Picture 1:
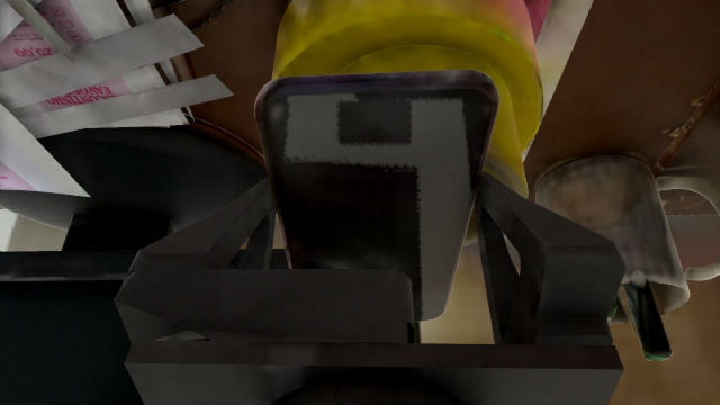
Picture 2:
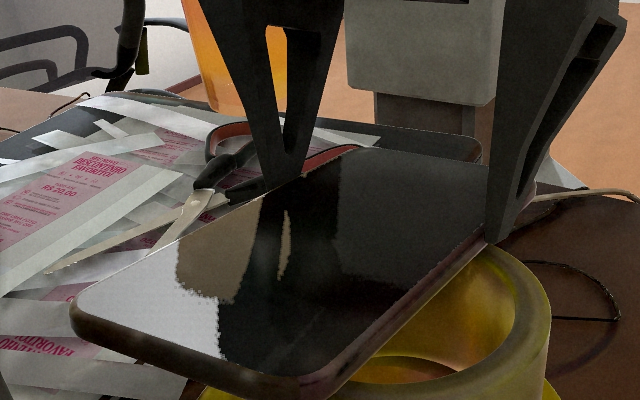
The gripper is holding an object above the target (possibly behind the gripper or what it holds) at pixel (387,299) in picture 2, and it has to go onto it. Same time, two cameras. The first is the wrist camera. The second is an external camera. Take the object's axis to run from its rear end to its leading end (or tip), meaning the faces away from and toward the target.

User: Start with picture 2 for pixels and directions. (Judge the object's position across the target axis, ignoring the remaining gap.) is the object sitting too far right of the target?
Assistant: no
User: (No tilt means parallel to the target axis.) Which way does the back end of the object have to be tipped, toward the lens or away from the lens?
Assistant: Toward the lens
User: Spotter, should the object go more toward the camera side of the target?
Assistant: Yes
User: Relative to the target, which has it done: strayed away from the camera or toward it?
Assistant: away
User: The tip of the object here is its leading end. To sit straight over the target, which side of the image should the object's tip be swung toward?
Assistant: Right
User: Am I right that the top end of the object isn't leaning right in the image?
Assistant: No
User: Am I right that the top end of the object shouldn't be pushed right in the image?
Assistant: Yes
